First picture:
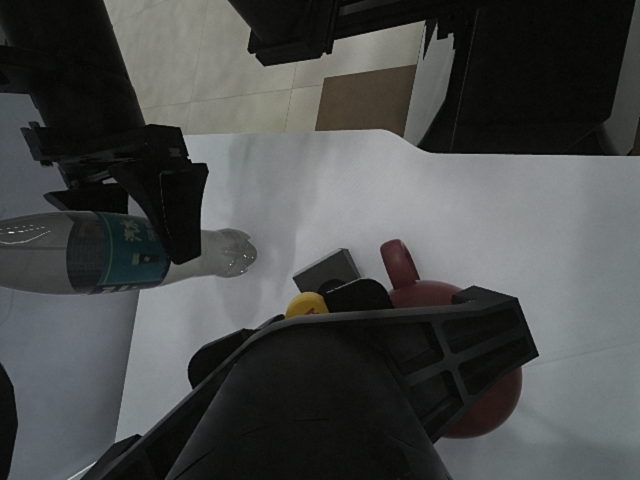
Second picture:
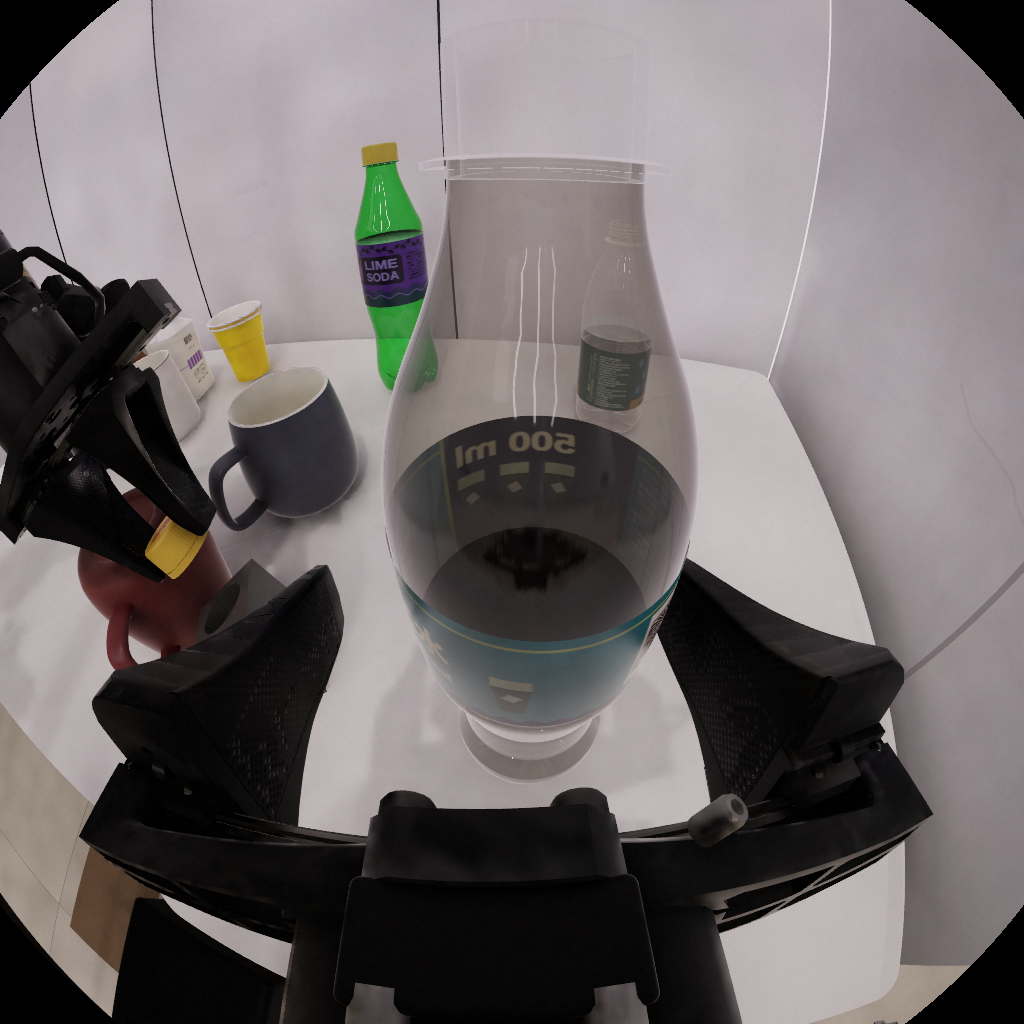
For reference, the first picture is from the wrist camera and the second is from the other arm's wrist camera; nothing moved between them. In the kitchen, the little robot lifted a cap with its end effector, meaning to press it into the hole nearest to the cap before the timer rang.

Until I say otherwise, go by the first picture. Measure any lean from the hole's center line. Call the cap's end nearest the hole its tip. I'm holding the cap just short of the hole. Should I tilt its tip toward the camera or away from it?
Toward the camera.

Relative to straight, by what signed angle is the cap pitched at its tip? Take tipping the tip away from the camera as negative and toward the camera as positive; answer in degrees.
-2°

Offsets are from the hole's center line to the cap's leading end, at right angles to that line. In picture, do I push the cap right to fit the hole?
Yes
